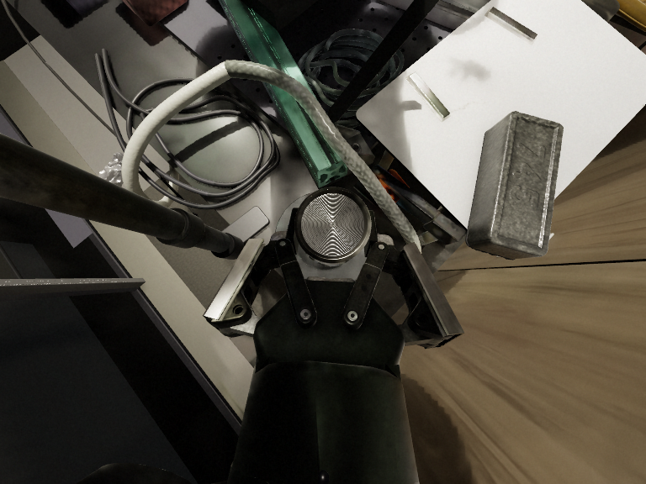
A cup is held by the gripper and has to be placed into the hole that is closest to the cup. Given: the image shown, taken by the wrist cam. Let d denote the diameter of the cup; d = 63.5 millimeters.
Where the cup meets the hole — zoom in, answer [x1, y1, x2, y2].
[240, 180, 380, 320]
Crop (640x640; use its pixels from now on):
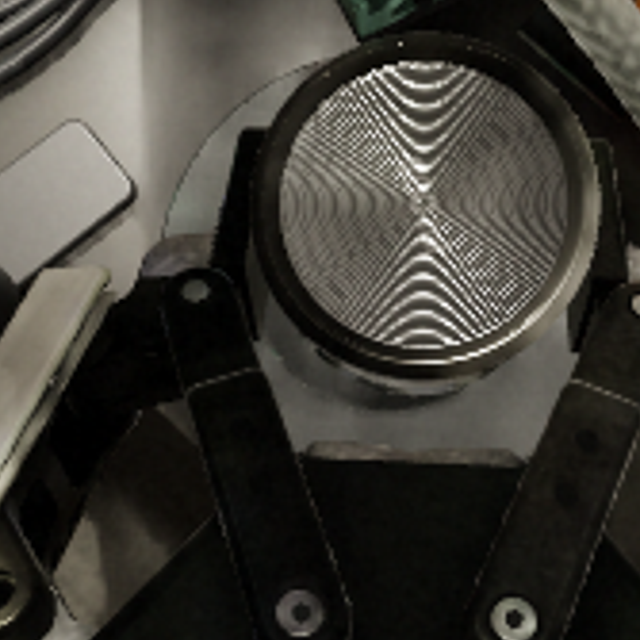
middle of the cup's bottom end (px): (415, 256)
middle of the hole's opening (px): (387, 268)
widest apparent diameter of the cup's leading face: 275 px
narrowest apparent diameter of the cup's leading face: 271 px
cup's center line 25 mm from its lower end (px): (417, 241)
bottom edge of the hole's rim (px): (387, 411)
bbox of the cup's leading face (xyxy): [279, 122, 552, 394]
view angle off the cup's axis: 6.9°
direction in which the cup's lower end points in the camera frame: [0.02, 0.09, 1.00]
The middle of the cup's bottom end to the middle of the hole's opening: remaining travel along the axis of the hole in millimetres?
Hard to tell from nearly end-on: roughly 0 to 12 mm. A side view would settle it.
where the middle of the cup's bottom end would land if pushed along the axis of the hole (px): (415, 259)
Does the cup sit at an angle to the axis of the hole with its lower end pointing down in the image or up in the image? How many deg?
4.1° up
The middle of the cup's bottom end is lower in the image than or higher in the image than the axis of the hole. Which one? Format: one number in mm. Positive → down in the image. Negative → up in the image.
-2
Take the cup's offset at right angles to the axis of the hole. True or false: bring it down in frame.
True
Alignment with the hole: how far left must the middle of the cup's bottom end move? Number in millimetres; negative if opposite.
7
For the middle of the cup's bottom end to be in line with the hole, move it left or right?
left
